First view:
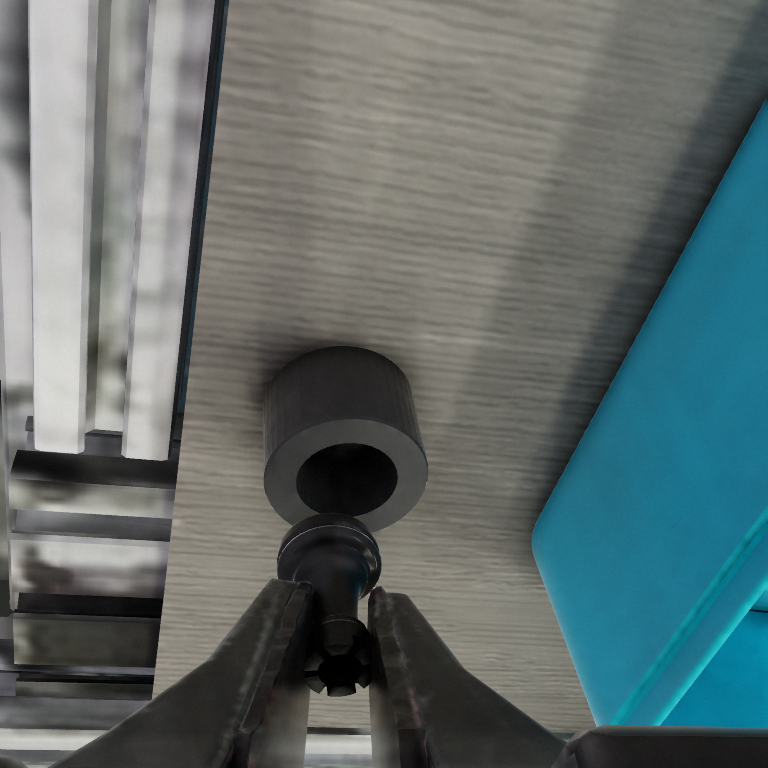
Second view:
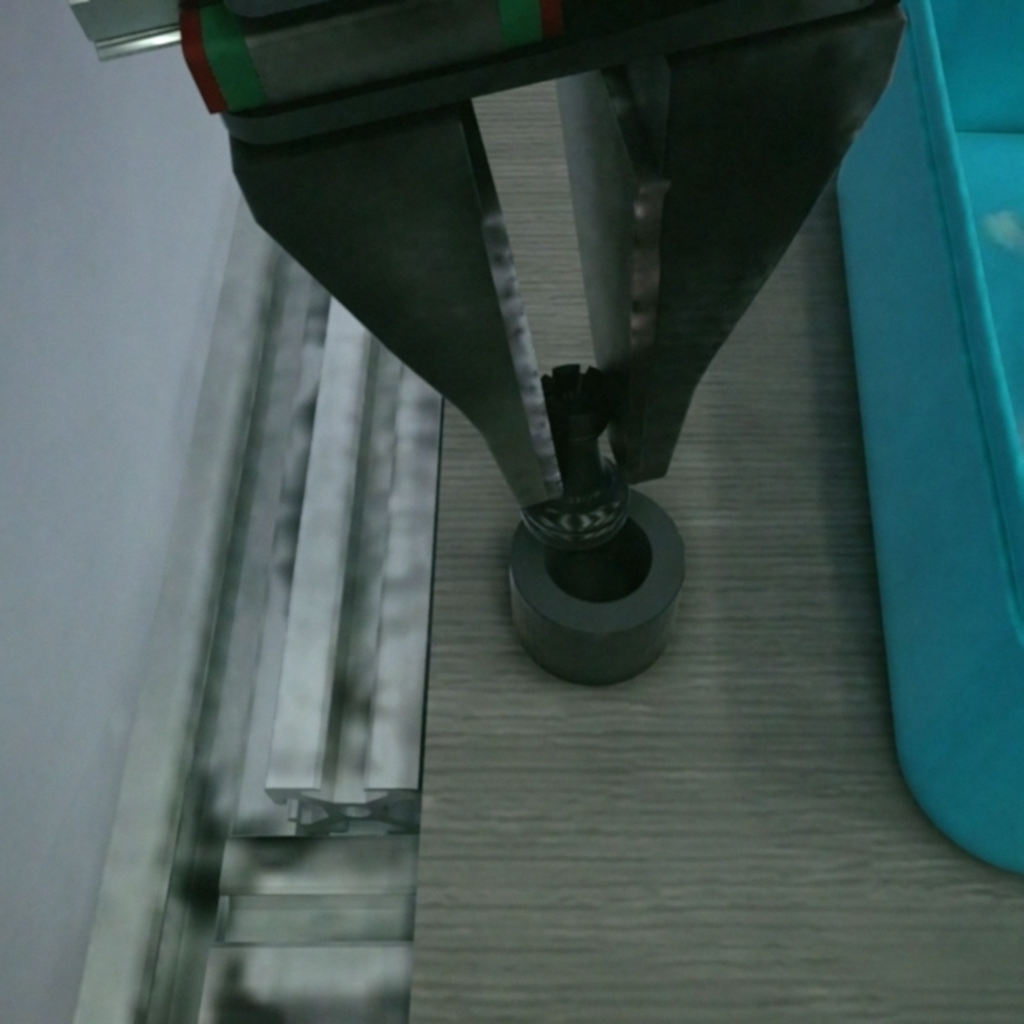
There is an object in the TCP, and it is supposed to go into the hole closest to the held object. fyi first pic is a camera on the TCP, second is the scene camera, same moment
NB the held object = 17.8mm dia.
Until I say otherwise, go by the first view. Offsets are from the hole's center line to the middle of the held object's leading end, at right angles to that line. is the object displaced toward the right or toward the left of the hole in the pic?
toward the left

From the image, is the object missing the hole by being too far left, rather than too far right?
Yes

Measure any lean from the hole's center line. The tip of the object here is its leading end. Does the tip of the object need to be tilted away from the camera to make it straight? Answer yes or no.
no

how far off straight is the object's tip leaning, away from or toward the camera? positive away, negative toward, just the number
+8°

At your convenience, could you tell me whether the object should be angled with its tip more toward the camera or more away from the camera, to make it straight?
Toward
